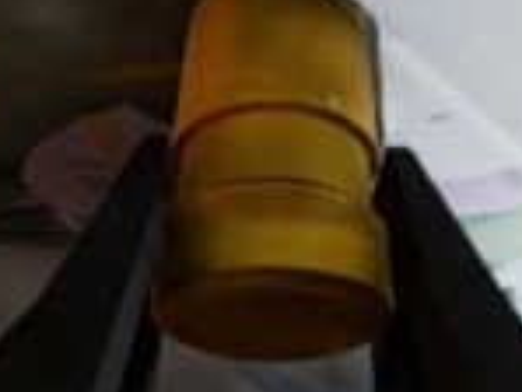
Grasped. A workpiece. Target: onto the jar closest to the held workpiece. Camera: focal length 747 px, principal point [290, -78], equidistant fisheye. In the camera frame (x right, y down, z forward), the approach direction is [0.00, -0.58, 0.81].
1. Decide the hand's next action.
Shift the workpiece 2 mm closer to the camera. Then push it straight on.
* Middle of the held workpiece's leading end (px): [273, 244]
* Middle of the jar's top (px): [273, 232]
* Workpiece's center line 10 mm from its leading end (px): [271, 315]
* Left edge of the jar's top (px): [173, 228]
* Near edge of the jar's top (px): [274, 176]
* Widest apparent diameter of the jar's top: 198 px
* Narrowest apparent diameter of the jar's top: 99 px
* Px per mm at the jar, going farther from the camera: 4.0
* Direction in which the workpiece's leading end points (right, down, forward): [0.00, -0.58, 0.82]
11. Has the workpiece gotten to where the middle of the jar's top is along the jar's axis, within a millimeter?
Yes
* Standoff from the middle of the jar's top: 1 mm
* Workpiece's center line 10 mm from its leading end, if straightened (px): [271, 315]
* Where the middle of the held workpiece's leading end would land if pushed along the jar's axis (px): [273, 241]
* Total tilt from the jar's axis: 0°
